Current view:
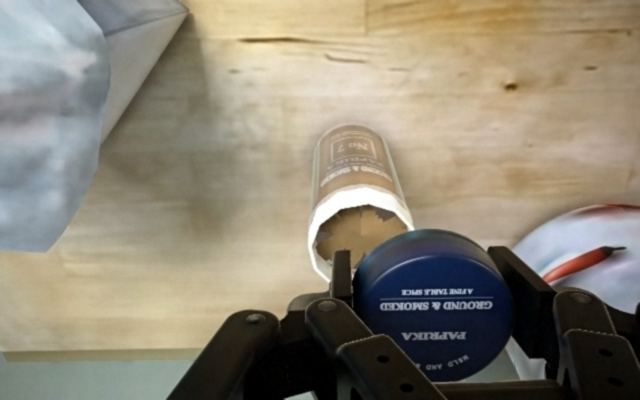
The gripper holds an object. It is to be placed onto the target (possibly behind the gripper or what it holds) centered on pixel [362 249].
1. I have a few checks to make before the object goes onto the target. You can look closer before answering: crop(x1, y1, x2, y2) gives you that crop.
crop(180, 30, 550, 400)
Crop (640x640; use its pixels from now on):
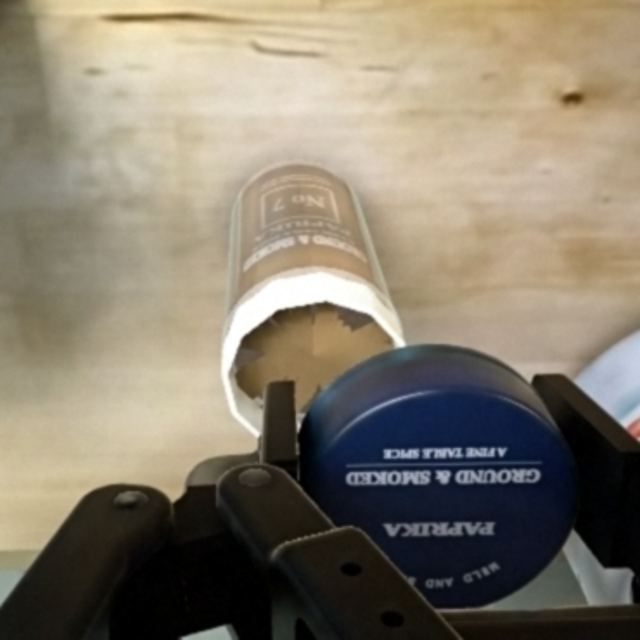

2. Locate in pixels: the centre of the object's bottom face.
[422, 460]

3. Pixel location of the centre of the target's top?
[316, 379]

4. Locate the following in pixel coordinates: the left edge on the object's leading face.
[296, 486]

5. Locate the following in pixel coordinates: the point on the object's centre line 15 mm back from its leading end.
[438, 507]

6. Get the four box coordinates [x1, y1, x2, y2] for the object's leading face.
[294, 343, 554, 563]

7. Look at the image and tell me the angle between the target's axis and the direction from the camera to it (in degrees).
34°

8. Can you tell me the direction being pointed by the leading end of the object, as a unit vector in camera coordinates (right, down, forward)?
[0.02, -0.37, 0.93]

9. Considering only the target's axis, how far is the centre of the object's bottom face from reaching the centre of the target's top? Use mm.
34.9 mm

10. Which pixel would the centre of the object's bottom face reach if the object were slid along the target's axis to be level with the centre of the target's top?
[392, 366]

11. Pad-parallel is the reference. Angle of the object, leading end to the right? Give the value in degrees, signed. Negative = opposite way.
1

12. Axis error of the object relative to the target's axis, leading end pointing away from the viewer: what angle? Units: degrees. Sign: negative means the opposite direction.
5
